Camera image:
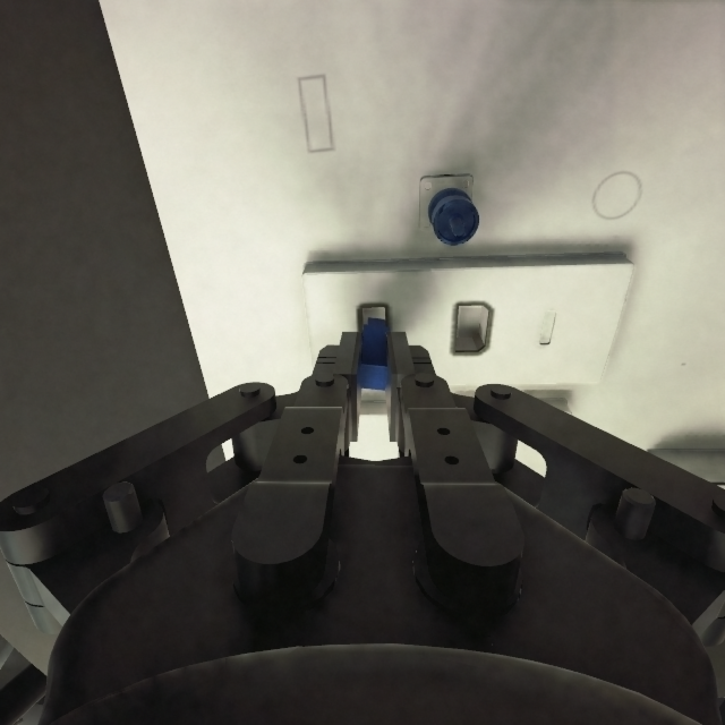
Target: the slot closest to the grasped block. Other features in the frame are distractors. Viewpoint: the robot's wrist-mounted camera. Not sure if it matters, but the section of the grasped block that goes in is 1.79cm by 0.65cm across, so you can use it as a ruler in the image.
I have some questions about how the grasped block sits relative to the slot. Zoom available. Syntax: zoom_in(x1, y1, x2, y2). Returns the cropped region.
zoom_in(320, 270, 450, 400)
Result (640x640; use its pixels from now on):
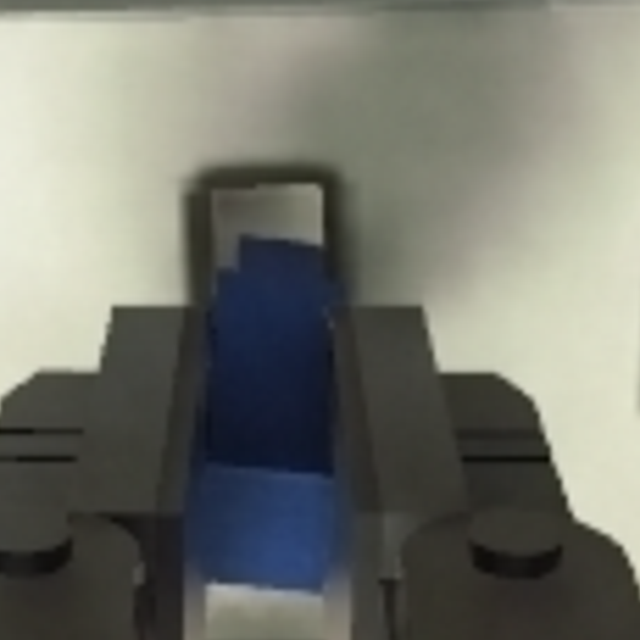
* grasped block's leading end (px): [268, 341]
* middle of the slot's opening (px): [270, 304]
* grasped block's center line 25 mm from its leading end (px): [267, 521]
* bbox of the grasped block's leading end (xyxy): [217, 234, 322, 443]
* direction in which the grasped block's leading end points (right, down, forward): [0.03, -0.53, 0.85]
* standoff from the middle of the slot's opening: 3 mm
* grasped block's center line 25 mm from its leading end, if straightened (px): [267, 524]
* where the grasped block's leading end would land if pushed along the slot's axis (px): [269, 321]
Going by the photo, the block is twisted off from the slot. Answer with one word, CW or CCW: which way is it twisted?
CW
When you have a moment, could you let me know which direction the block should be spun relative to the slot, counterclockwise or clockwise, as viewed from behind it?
Counterclockwise
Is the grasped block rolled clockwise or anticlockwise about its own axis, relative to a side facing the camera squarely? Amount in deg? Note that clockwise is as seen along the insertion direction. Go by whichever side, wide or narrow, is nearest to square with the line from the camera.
clockwise, 5 deg
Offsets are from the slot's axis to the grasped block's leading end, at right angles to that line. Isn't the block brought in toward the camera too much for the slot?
No
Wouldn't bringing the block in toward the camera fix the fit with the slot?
Yes
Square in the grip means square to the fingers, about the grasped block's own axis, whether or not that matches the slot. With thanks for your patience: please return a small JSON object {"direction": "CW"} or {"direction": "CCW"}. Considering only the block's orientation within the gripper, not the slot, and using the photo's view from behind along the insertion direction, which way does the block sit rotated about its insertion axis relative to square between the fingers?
{"direction": "CW"}
